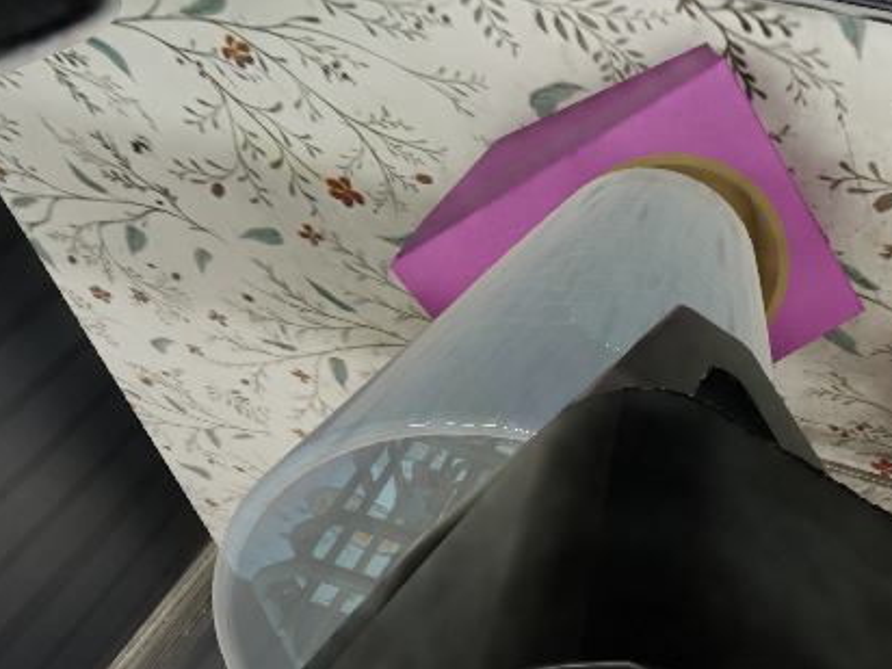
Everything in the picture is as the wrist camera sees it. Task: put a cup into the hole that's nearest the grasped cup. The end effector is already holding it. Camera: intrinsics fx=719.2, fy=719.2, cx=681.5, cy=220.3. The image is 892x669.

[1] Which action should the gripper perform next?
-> Tilt the cup's rear end 12.6° to the right, pivoting on its leading end. Move the cup 6.0 mm to the right and 6.5 mm away from the viewer. Then push it straight in.

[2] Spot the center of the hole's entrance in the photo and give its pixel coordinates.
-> [670, 272]

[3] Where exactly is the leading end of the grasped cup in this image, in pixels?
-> [650, 268]

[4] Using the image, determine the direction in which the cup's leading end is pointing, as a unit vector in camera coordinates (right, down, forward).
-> [0.10, -0.34, 0.93]

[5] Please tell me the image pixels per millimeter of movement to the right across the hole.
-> 3.0

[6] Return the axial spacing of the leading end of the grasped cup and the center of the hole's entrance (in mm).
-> 8.2 mm

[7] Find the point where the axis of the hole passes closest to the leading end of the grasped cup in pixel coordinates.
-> [672, 282]

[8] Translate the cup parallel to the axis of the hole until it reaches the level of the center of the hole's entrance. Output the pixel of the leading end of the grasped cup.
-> [648, 258]
